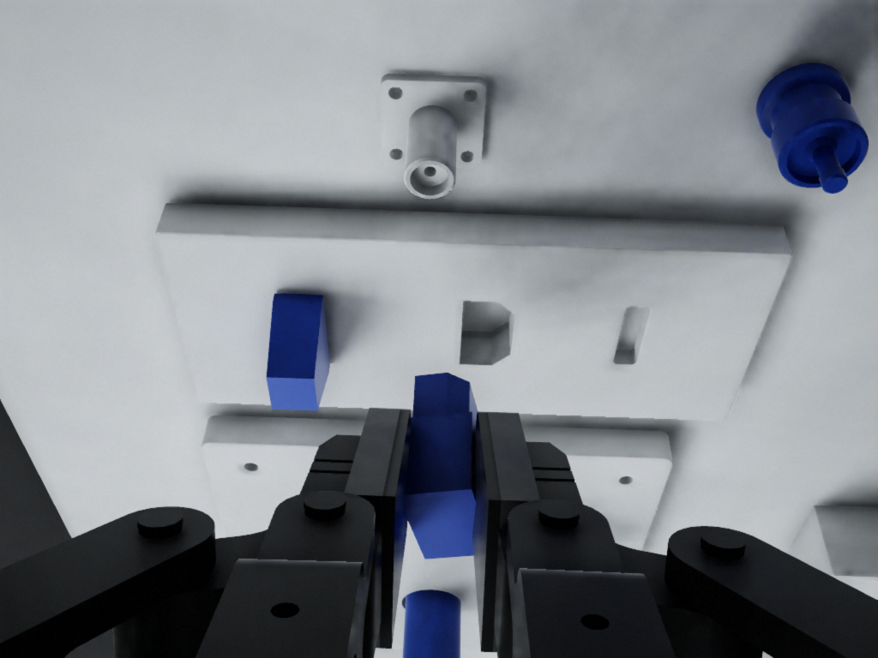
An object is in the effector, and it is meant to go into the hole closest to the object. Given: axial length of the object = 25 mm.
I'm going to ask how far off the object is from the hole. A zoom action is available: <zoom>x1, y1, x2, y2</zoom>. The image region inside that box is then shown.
<zoom>300, 190, 680, 570</zoom>
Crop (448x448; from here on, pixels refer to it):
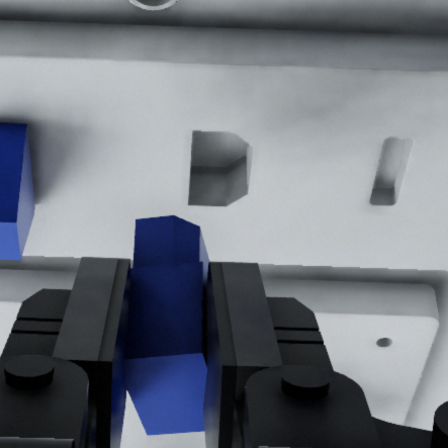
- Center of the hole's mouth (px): (220, 170)
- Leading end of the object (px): (176, 251)
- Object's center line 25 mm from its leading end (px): (173, 394)
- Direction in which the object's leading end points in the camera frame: [0.03, -0.74, 0.67]
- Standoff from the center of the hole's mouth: 20.7 mm
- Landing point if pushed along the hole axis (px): (179, 154)
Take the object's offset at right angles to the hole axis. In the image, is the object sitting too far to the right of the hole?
No
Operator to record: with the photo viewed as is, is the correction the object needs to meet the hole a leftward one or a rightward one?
Rightward
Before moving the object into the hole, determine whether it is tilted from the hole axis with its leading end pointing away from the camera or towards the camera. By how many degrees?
Towards, 0.8°
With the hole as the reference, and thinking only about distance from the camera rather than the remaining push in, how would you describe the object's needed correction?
Further from the camera
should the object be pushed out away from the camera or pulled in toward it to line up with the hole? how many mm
pushed out away from the camera, 4.1 mm
